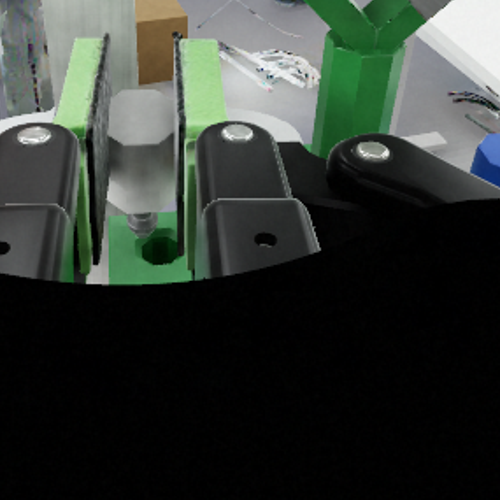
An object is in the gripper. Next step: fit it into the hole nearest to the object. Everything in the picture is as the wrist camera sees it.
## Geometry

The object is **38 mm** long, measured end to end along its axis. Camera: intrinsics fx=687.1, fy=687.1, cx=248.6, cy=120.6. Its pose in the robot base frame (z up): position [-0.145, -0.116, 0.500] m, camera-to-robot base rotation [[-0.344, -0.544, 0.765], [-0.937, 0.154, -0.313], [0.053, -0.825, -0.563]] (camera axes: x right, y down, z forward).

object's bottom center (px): (142, 232)
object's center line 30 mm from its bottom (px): (140, 143)
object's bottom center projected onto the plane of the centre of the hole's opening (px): (143, 241)
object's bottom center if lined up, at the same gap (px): (160, 237)
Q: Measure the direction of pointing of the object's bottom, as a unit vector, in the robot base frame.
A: [0.17, -0.02, -0.98]
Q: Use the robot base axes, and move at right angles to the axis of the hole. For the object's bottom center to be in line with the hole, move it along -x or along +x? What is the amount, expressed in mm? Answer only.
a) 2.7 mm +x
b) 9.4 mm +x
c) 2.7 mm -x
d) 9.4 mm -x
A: c
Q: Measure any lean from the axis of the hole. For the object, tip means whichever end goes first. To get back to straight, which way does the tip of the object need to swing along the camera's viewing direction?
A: Toward the camera
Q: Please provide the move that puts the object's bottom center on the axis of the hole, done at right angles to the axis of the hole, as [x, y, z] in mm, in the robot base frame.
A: [-2.7, -3.6, 0.0]
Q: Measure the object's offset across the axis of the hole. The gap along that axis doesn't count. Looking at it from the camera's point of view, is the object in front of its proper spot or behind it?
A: behind
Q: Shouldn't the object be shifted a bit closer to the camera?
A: Yes
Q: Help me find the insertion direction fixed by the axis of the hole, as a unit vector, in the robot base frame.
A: [0.00, 0.00, -1.00]
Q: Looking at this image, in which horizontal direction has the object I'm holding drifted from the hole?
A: To the left.
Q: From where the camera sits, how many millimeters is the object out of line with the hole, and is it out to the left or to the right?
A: 4.1 mm, to the left
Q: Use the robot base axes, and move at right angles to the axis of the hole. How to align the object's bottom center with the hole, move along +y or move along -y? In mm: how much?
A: -y, 3.6 mm
